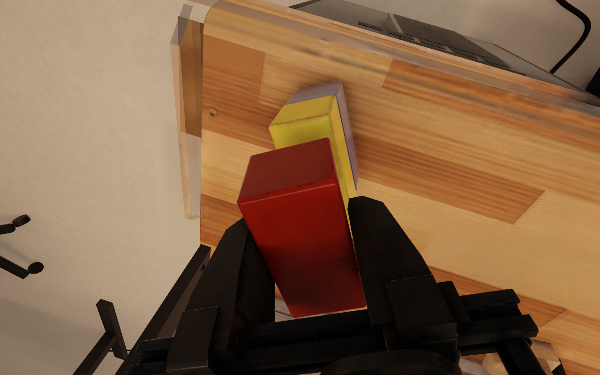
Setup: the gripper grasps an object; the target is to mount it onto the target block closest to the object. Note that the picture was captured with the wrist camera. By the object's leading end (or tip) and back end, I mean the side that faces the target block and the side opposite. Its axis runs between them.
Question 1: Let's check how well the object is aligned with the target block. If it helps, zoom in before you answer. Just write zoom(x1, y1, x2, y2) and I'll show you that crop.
zoom(170, 70, 430, 330)
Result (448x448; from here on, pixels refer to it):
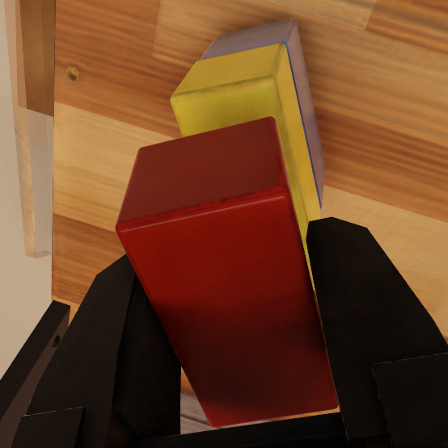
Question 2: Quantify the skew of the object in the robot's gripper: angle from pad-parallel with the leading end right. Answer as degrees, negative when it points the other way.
-0.5
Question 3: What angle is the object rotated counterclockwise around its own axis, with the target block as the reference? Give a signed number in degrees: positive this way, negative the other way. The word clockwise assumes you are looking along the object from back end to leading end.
-0.9
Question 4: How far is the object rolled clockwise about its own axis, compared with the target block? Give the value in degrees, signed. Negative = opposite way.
0.9
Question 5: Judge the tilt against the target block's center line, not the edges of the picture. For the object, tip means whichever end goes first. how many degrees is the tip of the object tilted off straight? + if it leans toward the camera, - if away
-3.2°
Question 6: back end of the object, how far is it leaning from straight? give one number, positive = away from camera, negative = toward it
-3.2°
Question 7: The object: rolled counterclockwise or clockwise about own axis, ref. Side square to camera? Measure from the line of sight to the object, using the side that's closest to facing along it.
counterclockwise
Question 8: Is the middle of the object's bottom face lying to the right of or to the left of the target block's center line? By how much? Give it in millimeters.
right, 1.5 mm
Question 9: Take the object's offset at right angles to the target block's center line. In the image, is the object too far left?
No
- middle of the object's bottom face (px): [238, 239]
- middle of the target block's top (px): [247, 188]
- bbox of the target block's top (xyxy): [166, 76, 318, 273]
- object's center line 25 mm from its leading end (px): [242, 317]
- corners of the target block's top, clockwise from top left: [166, 97], [274, 76], [318, 266], [228, 273]
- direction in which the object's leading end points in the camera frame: [0.00, -0.56, 0.83]
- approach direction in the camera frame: [0.20, -0.56, 0.80]
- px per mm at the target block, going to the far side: 3.0
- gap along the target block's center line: 22.7 mm
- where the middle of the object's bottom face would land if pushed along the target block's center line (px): [253, 188]
